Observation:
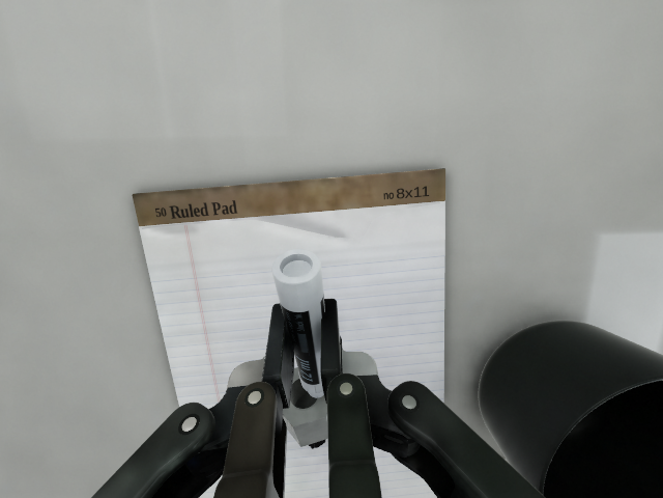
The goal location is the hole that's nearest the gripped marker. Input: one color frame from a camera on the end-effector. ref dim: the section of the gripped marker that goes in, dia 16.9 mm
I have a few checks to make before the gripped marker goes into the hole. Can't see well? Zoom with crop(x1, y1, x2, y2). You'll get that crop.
crop(250, 300, 360, 410)
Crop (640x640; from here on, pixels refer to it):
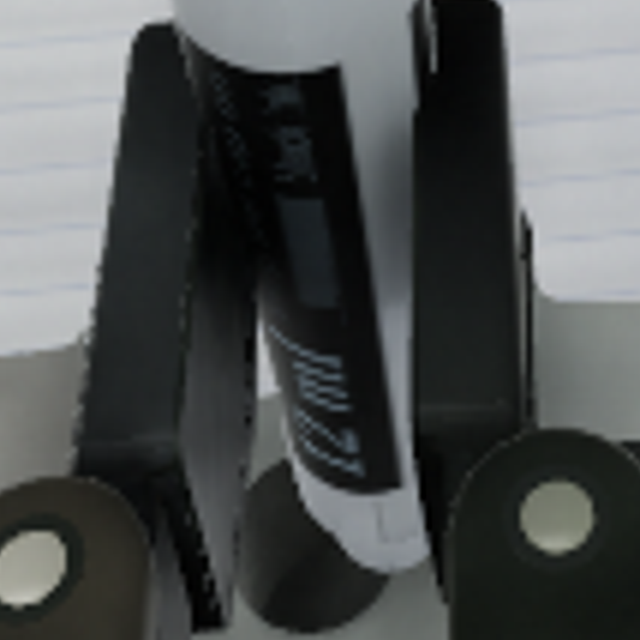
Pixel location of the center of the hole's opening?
[314, 538]
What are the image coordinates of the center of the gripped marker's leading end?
[390, 509]
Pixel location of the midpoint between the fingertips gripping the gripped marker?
[329, 94]
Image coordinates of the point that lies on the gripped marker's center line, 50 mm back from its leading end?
[347, 257]
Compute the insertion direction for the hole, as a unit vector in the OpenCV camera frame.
[0.04, 0.73, 0.68]
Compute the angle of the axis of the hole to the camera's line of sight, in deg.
22 degrees
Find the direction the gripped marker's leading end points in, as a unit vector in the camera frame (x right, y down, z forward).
[0.04, 0.74, 0.67]
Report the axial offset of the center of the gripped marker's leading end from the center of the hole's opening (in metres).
0.0035 m
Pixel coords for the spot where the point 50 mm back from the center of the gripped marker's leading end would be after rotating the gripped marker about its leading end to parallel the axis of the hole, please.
[349, 263]
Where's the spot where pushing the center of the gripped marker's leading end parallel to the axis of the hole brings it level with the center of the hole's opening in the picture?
[393, 523]
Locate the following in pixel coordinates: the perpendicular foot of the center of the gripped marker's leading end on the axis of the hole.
[310, 525]
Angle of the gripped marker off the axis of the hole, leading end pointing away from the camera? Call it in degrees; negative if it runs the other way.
-1
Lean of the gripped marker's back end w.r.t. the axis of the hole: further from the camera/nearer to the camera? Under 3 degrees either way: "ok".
ok
